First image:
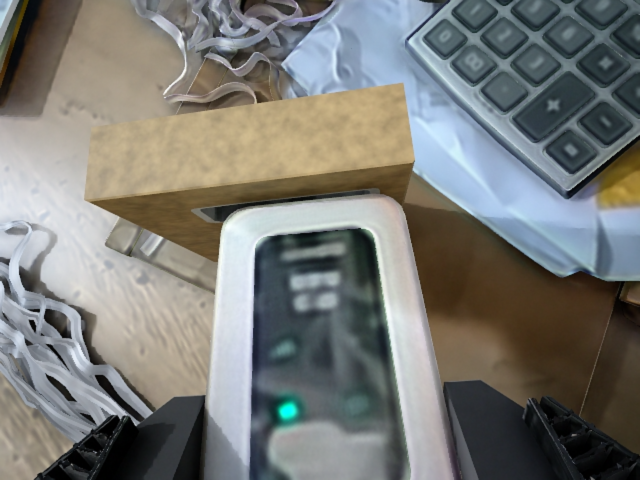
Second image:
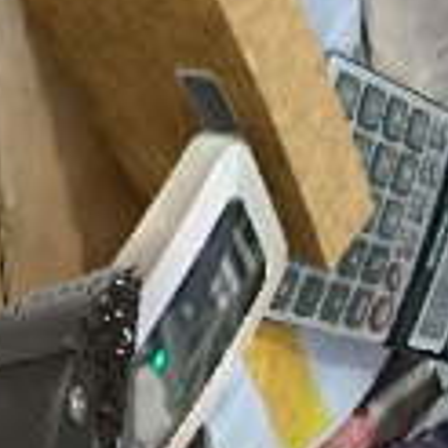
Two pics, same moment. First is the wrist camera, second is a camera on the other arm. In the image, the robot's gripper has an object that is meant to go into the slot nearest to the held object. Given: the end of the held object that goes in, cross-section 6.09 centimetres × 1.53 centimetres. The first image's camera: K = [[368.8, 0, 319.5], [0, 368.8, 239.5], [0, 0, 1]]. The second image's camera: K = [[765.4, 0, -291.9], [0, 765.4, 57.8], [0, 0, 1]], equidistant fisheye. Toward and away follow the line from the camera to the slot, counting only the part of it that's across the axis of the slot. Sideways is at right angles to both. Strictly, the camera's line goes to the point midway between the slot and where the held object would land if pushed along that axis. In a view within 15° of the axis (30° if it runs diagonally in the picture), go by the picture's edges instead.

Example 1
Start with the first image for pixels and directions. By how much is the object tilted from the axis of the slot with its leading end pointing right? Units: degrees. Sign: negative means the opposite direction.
1
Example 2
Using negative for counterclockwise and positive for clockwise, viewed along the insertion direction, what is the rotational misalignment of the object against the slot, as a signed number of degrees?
+2°
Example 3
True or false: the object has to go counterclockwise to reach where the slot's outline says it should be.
True.
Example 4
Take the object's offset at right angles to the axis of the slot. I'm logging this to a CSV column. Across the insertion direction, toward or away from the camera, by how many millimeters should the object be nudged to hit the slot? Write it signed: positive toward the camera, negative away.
-7.8
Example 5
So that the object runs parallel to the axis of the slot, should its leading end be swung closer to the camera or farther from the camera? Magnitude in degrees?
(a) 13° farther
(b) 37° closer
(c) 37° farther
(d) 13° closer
d
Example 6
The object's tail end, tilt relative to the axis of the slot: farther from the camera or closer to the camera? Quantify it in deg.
closer, 13°
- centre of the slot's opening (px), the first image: (287, 207)
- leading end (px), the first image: (311, 208)
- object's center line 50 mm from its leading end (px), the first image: (320, 355)
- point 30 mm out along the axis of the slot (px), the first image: (291, 287)
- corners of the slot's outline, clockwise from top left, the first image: (197, 208), (371, 188), (371, 205), (216, 222)
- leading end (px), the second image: (251, 191)
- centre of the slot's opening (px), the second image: (234, 155)
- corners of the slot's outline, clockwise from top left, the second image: (178, 74), (216, 80), (282, 230), (247, 218)
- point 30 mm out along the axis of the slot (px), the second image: (174, 226)
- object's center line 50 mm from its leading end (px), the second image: (174, 326)
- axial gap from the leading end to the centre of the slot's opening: 3.9 mm
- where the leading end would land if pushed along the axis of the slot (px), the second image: (258, 182)
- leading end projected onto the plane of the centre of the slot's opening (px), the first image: (311, 198)
